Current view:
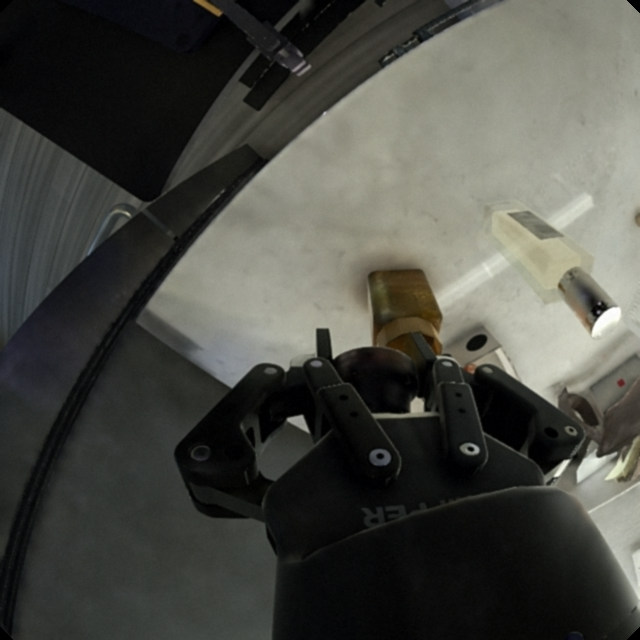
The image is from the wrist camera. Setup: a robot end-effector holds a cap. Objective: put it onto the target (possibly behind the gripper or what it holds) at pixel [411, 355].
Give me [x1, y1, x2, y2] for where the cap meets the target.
[240, 240, 510, 510]
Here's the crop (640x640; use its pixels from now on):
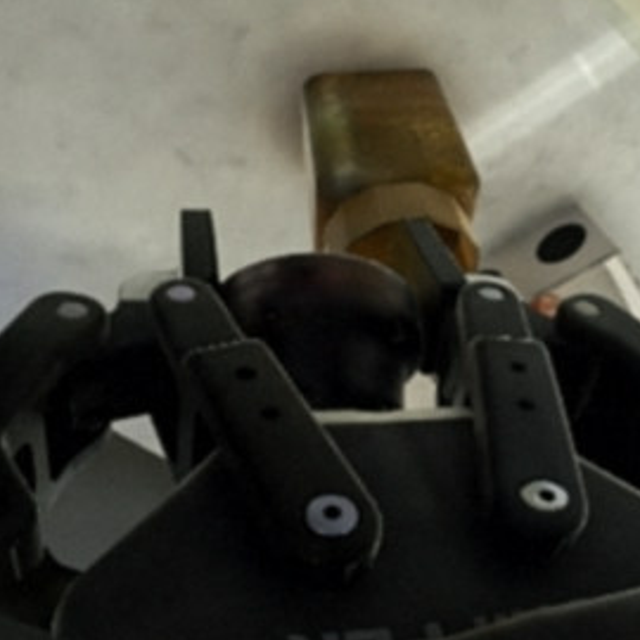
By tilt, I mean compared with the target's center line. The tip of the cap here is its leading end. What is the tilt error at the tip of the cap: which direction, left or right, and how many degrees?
Right, 4°
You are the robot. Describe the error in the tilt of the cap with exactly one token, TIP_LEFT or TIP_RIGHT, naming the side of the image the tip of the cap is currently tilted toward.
TIP_RIGHT
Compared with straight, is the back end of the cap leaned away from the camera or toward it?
Away from the camera
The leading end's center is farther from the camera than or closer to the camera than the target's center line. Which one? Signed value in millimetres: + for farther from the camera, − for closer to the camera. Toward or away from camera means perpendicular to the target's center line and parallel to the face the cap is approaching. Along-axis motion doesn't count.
-16.5
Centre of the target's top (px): (406, 274)
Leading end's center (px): (310, 311)
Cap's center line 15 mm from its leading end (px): (312, 370)
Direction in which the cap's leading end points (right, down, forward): [0.07, -0.69, 0.72]
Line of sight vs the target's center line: 49°
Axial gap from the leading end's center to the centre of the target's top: 19.5 mm
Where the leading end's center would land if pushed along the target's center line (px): (301, 248)
